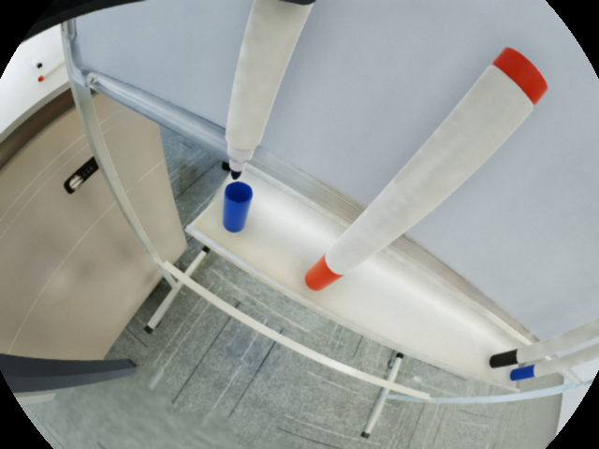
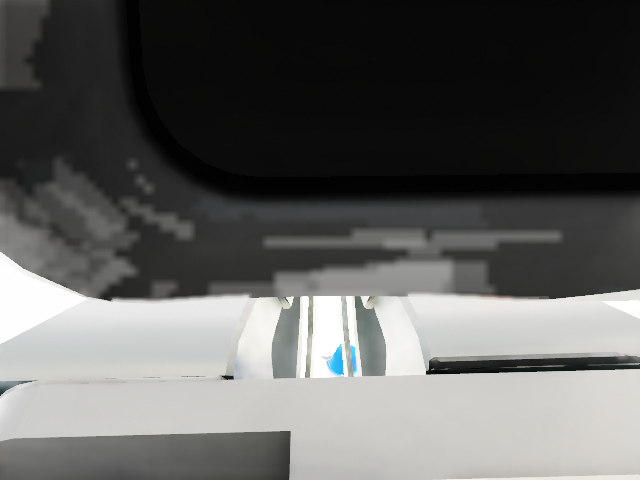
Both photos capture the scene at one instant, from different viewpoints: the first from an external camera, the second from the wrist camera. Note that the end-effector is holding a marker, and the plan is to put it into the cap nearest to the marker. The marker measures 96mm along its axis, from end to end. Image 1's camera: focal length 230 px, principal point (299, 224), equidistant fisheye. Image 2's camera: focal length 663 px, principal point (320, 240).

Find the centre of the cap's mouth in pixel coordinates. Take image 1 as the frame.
(238, 192)

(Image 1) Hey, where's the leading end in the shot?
(234, 178)

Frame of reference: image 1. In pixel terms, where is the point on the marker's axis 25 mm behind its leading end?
(245, 125)

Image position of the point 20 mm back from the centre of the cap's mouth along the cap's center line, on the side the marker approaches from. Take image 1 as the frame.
(244, 151)

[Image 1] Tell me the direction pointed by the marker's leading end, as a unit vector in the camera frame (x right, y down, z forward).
[-0.34, 0.45, 0.83]

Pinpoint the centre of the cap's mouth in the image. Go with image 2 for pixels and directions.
(343, 359)

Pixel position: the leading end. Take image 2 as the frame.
(326, 357)

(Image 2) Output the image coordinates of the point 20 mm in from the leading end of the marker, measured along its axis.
(326, 327)

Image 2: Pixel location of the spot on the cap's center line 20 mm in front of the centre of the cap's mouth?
(340, 331)

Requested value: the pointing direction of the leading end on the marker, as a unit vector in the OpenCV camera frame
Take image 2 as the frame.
[0.02, 0.55, 0.84]

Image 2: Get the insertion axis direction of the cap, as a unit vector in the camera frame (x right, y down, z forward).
[0.07, 0.53, 0.85]

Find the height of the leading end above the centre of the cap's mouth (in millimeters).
2.0

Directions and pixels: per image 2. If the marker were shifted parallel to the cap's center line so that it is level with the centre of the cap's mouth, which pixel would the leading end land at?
(327, 360)

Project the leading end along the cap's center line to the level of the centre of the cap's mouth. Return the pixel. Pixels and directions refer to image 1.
(234, 182)

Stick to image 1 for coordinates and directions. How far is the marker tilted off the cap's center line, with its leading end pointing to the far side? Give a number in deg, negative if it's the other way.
3

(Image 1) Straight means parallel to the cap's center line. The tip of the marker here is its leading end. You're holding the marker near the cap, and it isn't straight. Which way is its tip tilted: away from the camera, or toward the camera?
away

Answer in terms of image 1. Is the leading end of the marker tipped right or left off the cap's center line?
Left

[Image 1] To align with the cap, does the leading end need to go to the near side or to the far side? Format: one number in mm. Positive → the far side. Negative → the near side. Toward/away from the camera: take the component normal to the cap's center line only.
-4.4

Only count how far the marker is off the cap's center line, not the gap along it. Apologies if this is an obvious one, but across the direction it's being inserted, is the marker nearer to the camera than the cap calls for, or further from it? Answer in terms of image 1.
further

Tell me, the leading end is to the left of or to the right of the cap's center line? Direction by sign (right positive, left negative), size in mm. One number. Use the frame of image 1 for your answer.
-2.0

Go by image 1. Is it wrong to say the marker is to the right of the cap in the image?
Yes
